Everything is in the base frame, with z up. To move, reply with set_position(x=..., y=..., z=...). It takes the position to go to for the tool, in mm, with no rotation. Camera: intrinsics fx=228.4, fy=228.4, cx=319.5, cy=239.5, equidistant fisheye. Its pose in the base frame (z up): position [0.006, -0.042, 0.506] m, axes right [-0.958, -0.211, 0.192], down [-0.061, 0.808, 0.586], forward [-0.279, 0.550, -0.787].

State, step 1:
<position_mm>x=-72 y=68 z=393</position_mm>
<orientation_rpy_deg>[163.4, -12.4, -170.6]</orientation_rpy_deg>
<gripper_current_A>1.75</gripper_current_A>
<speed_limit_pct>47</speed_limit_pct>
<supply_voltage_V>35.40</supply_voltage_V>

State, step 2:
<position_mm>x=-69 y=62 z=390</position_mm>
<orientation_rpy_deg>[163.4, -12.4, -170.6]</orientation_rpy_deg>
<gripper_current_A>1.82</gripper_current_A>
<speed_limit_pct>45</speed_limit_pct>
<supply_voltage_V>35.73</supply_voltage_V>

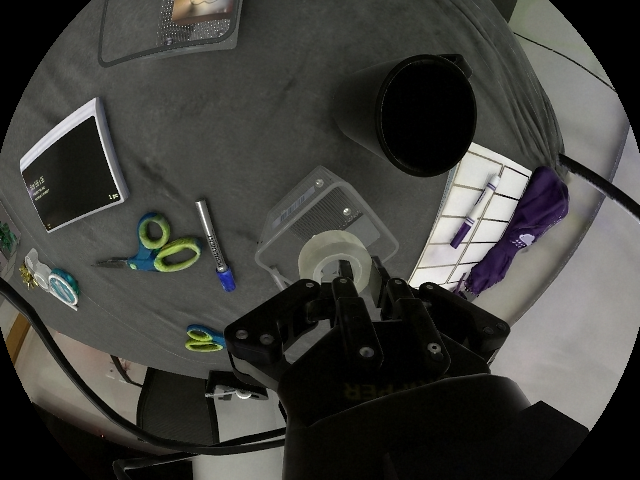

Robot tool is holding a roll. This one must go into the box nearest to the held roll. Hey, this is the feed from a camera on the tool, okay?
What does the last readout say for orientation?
[163.4, -12.4, -170.6]
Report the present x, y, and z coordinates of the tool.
x=-69 y=62 z=390
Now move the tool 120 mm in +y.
set_position(x=-69, y=182, z=390)
